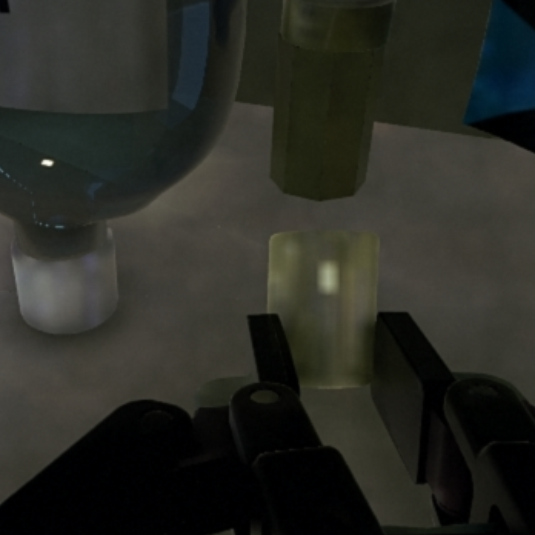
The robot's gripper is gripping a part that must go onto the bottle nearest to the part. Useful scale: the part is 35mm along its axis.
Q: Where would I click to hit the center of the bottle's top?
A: [317, 179]
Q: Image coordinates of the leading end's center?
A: [323, 233]
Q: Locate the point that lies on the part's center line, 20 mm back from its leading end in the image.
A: [322, 320]
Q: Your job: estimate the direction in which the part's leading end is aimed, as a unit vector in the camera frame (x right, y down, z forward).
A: [0.01, -1.00, -0.05]
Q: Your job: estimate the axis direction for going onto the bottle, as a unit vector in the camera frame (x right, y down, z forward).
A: [0.00, -0.79, -0.61]
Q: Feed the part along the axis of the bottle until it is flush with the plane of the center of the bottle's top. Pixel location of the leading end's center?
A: [329, 179]
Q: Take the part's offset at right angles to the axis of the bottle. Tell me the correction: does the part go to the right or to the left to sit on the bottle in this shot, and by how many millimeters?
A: To the left, 2.7 millimeters
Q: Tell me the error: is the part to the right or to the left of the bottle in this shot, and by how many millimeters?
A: To the right, 2.7 millimeters
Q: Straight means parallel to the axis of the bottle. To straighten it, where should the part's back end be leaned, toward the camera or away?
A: It should be leaned away from the camera.
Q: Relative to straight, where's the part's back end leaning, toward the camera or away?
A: It's leaning toward the camera.
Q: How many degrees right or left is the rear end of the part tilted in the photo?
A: 5° right.
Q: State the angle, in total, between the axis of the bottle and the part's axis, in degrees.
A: 35
